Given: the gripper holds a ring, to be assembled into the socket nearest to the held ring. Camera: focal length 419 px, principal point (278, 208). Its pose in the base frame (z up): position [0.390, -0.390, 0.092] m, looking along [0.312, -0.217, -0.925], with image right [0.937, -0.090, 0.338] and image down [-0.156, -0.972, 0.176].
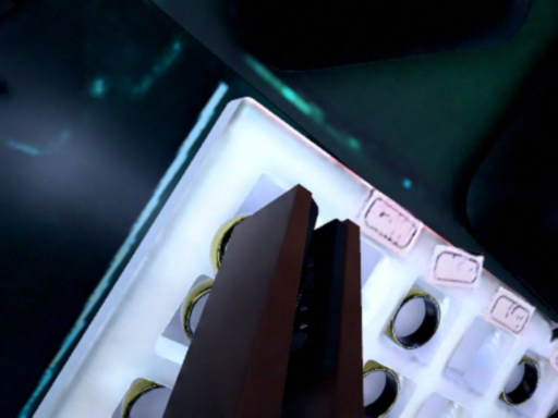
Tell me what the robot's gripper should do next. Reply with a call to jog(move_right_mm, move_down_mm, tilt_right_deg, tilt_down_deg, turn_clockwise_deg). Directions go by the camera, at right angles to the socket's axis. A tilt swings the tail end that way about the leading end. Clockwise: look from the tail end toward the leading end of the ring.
jog(10.3, -4.9, -8, 6, 0)
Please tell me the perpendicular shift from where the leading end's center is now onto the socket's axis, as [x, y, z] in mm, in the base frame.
[10.7, 3.9, 0.0]
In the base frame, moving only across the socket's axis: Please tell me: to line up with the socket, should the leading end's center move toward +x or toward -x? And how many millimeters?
10.7 mm +x
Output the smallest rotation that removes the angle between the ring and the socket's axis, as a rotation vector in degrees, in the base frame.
[5, -8, 0]
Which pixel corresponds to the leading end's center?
(246, 252)
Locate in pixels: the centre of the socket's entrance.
(275, 230)
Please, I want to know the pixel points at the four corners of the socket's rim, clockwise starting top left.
(263, 169), (330, 214), (286, 286), (215, 248)
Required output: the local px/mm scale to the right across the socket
3.1
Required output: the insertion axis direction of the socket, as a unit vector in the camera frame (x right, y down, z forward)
[-0.34, -0.18, 0.92]
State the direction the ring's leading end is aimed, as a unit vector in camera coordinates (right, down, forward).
[-0.46, -0.06, 0.89]
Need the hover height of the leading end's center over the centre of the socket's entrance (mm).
3.9
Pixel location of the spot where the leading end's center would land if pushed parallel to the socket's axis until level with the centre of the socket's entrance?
(243, 248)
